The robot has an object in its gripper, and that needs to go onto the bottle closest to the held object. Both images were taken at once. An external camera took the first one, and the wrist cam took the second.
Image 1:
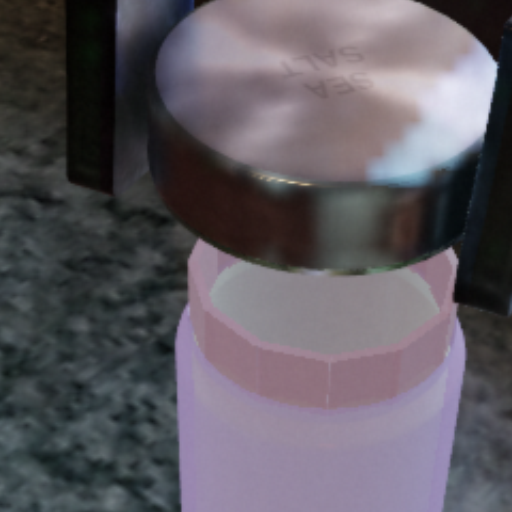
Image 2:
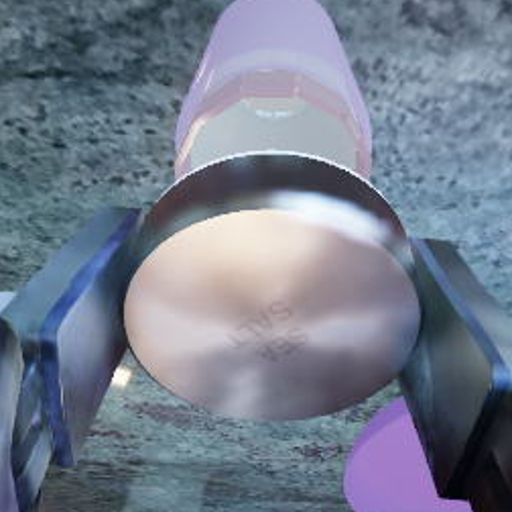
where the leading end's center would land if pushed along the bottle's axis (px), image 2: (272, 207)
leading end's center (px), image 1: (324, 163)
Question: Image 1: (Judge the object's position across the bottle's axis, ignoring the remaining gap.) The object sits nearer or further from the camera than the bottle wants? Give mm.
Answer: Nearer, 4.5 mm.
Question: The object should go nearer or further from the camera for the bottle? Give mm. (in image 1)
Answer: Further, 4.5 mm.
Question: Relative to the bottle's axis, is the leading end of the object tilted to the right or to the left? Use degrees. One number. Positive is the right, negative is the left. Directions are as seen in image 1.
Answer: -0.1
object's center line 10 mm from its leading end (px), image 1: (328, 100)
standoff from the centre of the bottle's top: 21.4 mm
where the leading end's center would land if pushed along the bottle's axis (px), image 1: (318, 285)
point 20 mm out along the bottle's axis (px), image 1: (334, 152)
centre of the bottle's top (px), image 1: (327, 264)
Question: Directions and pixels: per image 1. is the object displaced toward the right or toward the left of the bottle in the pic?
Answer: toward the left
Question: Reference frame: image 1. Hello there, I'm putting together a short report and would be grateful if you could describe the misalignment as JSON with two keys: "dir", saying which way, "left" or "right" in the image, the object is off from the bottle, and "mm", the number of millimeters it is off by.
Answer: {"dir": "left", "mm": 1.1}
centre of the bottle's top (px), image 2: (272, 186)
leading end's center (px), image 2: (271, 274)
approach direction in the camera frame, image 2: [0.03, -0.63, 0.78]
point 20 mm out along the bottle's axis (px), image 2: (271, 247)
